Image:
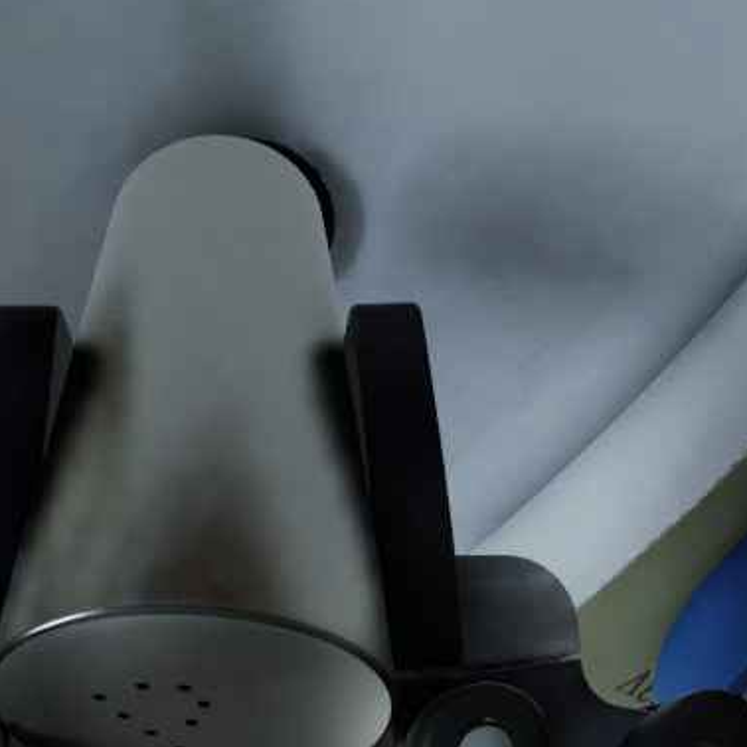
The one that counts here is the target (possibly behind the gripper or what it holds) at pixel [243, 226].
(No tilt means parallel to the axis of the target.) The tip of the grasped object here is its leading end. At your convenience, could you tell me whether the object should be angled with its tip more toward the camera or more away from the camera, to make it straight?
Away

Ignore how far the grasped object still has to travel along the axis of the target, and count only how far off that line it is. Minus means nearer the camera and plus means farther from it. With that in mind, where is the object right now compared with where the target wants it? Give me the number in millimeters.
-8.0 mm

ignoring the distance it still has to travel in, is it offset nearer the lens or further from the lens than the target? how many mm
nearer the lens, 8.0 mm

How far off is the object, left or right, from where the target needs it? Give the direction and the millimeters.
4.2 mm left
